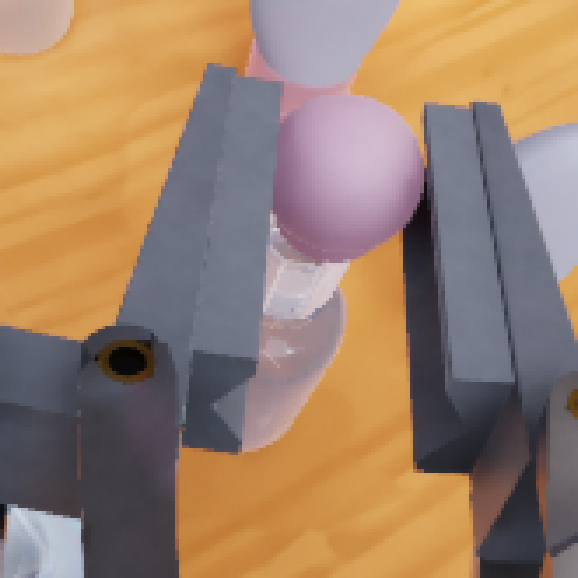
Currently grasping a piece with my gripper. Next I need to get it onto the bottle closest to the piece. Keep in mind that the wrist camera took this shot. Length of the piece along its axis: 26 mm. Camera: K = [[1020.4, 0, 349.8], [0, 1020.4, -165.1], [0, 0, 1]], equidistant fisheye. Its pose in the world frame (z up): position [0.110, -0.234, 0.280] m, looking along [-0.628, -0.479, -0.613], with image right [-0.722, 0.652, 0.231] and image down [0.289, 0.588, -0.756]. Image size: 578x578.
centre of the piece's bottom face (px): (330, 211)
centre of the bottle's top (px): (306, 224)
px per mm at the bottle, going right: 6.0
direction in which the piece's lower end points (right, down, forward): [-0.17, 0.75, 0.64]
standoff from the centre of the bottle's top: 3.7 mm
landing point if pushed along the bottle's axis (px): (326, 222)
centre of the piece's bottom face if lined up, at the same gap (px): (310, 213)
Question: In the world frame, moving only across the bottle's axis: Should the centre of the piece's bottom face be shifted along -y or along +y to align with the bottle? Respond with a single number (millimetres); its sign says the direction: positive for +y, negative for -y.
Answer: -1.7
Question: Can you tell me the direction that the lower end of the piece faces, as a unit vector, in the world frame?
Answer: [-0.06, 0.03, -1.00]
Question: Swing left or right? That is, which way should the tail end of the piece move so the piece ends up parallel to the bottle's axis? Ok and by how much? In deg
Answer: 3° right
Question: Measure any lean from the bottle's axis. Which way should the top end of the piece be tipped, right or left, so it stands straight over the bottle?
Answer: It should be tipped right.
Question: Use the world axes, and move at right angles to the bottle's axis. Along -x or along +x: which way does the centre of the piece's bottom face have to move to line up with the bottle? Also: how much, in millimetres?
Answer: 3.1 mm +x
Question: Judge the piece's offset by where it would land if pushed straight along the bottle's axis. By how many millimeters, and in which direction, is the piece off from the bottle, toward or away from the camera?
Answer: 1.9 mm away from the camera
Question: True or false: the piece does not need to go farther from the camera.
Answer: True
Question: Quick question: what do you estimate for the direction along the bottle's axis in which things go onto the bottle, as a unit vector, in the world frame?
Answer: [0.00, 0.00, -1.00]
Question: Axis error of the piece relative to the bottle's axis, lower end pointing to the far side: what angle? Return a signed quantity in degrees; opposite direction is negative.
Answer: +2
